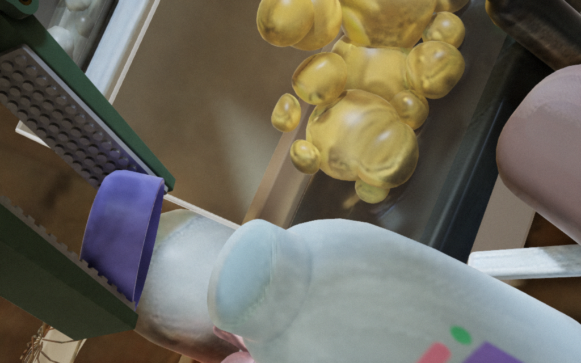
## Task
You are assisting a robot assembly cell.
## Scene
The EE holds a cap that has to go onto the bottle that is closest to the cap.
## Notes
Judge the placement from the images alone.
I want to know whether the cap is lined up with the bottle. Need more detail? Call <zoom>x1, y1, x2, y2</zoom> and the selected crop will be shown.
<zoom>0, 43, 320, 363</zoom>
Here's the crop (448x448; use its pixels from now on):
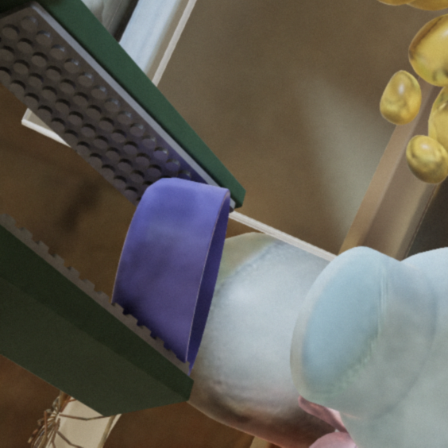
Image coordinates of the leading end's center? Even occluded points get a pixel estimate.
(208, 283)
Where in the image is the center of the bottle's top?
(337, 322)
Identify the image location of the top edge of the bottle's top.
(368, 246)
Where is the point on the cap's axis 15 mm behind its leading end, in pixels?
(140, 269)
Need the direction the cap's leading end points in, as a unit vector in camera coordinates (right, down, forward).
[0.97, 0.21, 0.08]
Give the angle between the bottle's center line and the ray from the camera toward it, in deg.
59°
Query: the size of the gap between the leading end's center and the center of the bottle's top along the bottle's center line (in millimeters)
32.6 mm
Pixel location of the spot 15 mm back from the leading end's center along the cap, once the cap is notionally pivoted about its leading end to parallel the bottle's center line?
(147, 260)
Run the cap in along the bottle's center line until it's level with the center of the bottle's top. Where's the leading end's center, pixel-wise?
(328, 330)
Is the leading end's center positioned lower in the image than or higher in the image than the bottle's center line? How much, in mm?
lower, 2.5 mm
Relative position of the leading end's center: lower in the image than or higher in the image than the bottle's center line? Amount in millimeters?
lower, 2.5 mm
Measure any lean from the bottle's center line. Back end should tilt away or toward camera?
toward
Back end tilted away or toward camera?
away
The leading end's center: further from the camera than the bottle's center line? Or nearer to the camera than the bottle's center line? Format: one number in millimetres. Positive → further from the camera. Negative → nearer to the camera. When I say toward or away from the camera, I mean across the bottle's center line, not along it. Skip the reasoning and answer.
2.5
